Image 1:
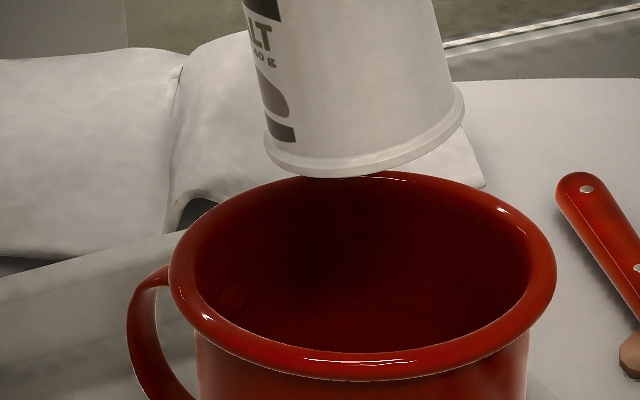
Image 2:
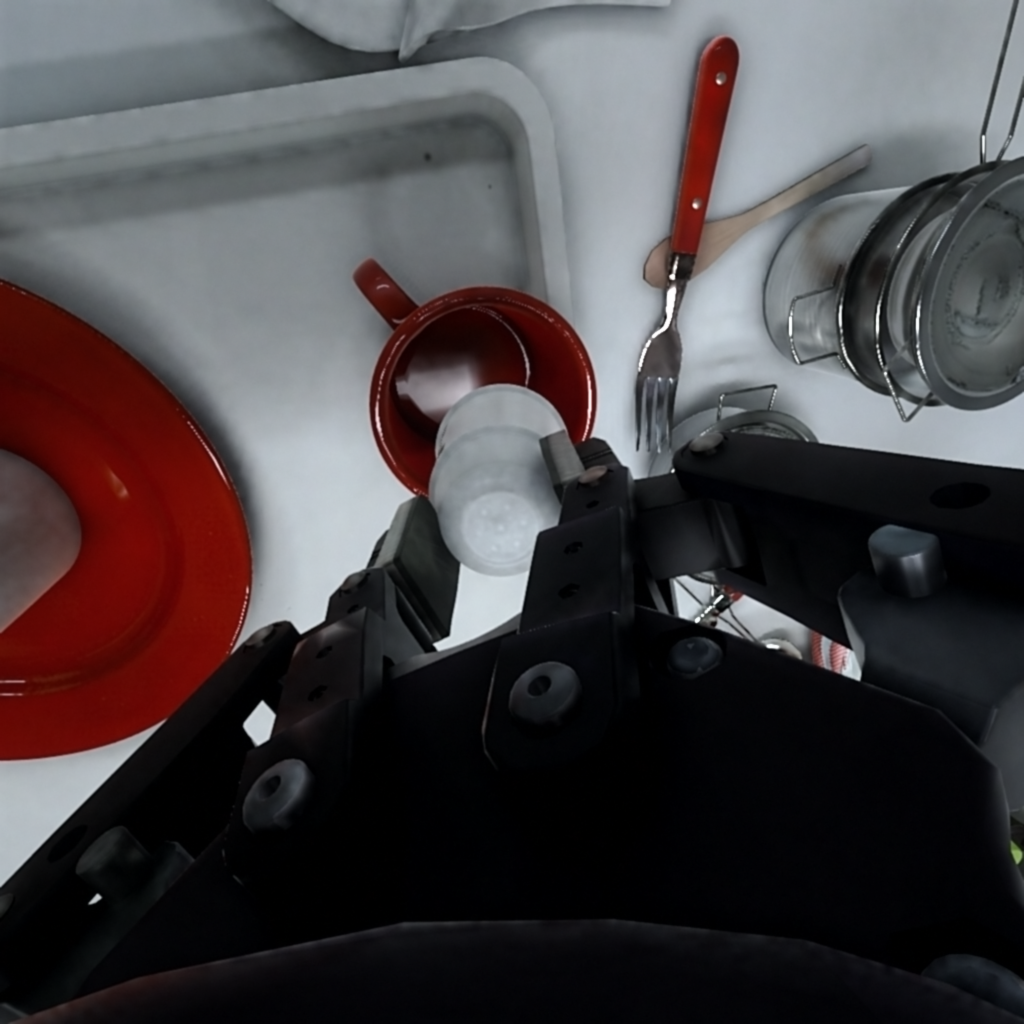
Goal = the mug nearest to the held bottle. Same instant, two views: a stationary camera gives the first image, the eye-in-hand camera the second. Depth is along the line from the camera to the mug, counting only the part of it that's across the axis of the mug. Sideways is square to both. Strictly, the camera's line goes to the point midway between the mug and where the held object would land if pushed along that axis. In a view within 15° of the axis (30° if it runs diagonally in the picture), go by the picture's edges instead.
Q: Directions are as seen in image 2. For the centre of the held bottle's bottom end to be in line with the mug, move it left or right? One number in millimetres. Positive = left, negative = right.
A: -3.2
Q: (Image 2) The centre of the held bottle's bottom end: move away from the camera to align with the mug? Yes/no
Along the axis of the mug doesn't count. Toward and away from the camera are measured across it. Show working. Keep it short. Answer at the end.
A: Image 2: leading end at (502, 451), mug at (488, 410)
Image 1: leading end at (364, 127), mug at (363, 257)
Let g be the gap along the axis, d the offset away from image 2's camera, and s the offset to the right in image 2
s ≈ -3.2 mm
In image 2 it looks 14.0 mm out along the axis: 0.27 g + 0.96 d + 0.02 s = 14.0
In image 1 it looks 29.0 mm out along the axis: 0.86 g - 0.35 d + 0.37 s = 29.0
Solving: g = 36.8 mm, d = 4.3 mm
=> No
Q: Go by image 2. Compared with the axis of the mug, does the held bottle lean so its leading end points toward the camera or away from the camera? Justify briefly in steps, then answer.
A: Leading end at (502, 451)
50 mm back along its center line: (501, 499)
If it were straight, that would be at (533, 506)
The difference has a component of 21.6 px toward the camera
At about 3.44 px/mm, that's 21.6 / 3.44 = 6.3 mm
Its rear end leans asin(6.3 / 50) = 7° that way, so its leading end points away from the camera
=> Away
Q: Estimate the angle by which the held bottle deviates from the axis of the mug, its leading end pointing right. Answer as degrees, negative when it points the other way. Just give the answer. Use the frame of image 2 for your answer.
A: 7
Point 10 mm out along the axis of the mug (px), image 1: (362, 220)
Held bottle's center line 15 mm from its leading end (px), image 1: (351, 68)
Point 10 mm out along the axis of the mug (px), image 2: (492, 416)
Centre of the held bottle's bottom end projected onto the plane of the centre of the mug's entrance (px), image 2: (487, 424)
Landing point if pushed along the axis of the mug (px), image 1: (368, 268)
